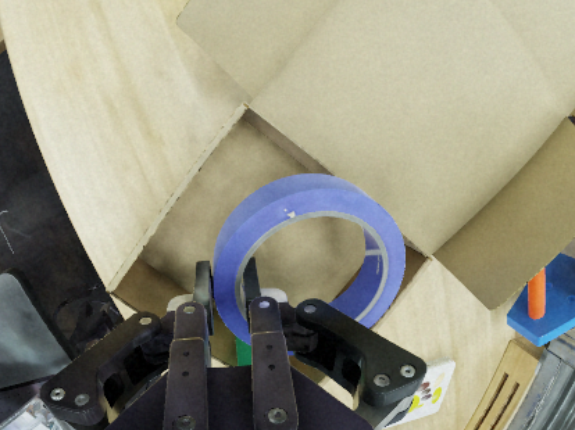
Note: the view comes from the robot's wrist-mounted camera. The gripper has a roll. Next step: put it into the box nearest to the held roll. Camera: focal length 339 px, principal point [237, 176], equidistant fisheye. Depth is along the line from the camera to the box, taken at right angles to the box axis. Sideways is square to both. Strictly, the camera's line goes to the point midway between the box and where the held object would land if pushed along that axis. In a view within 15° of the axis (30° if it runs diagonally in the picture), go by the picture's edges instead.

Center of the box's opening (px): [281, 281]
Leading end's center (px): [303, 260]
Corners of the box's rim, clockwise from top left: [247, 106], [429, 257], [301, 400], [111, 292]
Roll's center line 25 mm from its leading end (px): [314, 284]
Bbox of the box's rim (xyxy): [111, 106, 429, 400]
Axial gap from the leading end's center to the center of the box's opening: 16.6 mm
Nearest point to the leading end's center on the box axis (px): [286, 293]
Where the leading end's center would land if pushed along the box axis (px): [297, 251]
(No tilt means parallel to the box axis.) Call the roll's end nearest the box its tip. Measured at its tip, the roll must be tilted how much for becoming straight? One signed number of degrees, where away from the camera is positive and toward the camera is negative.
+8°
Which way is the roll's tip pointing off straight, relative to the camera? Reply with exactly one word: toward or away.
toward
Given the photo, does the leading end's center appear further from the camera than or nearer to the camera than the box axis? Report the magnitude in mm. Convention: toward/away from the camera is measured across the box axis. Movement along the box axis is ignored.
Nearer, 13.5 mm
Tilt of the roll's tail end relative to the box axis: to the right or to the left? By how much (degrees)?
Left, 5 degrees
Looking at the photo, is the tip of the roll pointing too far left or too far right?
It's pointing too far right.
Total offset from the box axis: 22.3 mm
